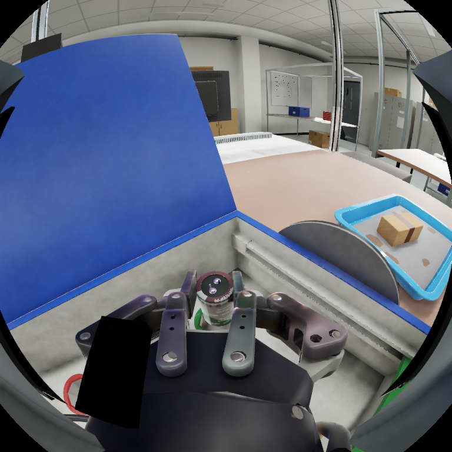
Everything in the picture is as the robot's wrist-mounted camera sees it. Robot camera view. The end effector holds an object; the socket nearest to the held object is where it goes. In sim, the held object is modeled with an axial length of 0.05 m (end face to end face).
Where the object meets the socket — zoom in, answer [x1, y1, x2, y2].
[170, 250, 270, 350]
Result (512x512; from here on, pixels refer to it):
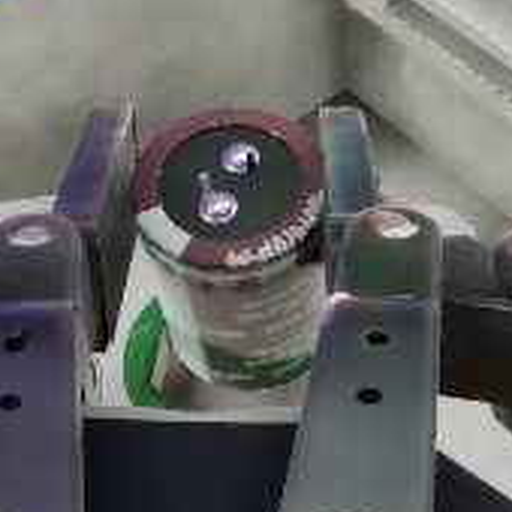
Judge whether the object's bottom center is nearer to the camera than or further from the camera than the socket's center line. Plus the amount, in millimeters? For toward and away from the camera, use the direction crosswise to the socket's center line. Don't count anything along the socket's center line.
3.6 mm further
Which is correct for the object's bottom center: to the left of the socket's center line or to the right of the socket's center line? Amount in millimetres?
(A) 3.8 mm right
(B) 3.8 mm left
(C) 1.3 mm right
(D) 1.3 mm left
A
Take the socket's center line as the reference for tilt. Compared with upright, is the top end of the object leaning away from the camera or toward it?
toward
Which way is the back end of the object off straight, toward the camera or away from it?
Toward the camera, by 2°.
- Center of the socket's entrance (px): [237, 357]
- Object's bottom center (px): [251, 321]
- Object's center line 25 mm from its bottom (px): [240, 253]
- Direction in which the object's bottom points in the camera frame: [0.05, 0.80, 0.60]
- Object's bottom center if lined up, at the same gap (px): [234, 341]
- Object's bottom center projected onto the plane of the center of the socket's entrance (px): [254, 338]
